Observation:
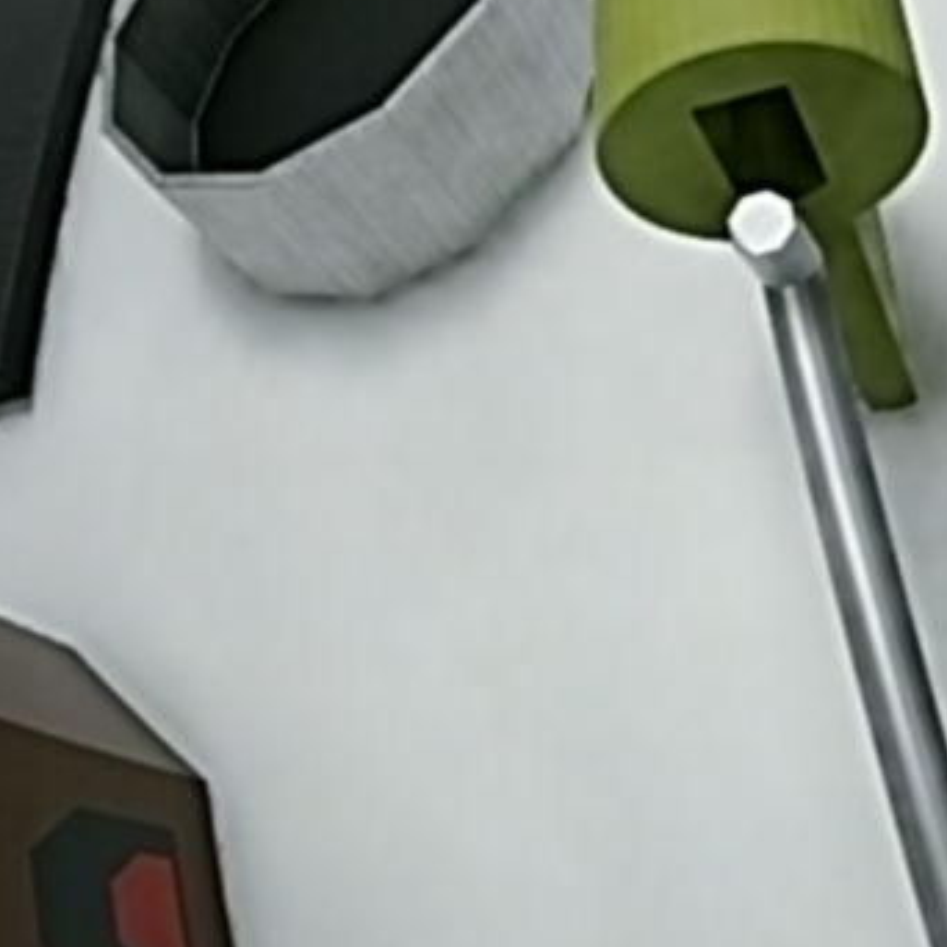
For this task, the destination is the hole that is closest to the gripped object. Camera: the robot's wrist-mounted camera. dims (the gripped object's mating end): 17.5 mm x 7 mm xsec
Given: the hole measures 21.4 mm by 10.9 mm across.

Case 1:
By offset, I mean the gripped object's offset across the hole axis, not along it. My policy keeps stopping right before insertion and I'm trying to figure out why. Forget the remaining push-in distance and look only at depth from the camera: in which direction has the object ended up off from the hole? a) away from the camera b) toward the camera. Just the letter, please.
a
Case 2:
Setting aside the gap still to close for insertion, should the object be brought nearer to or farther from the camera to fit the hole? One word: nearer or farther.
nearer
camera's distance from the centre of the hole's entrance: 14.0 cm
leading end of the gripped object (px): (773, 223)
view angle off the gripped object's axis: 66°
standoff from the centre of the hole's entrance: 8 mm
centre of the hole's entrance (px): (764, 152)
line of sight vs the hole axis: 54°
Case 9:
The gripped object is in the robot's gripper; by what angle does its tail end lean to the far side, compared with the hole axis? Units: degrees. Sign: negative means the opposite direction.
9
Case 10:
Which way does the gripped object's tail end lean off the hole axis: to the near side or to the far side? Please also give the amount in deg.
9° to the far side
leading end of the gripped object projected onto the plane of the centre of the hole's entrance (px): (766, 167)
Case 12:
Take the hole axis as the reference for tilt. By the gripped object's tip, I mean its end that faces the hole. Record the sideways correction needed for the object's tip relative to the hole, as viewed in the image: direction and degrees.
Right, 4°
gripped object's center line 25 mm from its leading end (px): (823, 436)
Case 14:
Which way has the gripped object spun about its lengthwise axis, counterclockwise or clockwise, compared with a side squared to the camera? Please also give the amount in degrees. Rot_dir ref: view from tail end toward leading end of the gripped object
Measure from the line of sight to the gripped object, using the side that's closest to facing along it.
8° counterclockwise
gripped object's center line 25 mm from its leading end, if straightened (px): (804, 428)
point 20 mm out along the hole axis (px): (786, 305)
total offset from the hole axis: 3 mm
